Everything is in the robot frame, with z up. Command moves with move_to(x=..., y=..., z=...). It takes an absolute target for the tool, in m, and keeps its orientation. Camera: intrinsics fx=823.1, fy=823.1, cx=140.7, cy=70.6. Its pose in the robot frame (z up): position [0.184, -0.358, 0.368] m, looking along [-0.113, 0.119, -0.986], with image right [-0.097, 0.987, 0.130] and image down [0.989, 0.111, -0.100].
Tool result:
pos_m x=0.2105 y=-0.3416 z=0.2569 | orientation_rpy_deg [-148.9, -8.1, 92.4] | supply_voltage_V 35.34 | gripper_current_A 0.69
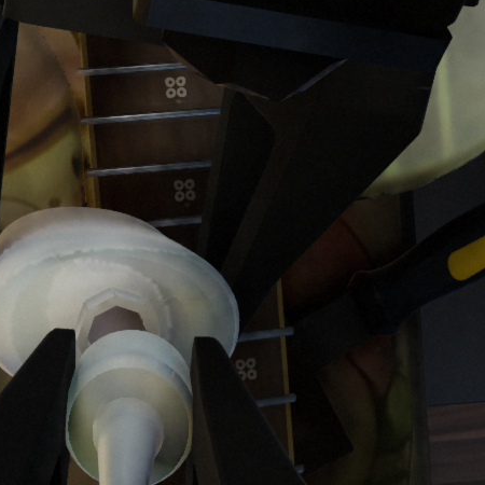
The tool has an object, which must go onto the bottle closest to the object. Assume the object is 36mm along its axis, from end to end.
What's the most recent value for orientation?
[-148.9, -8.1, 92.4]
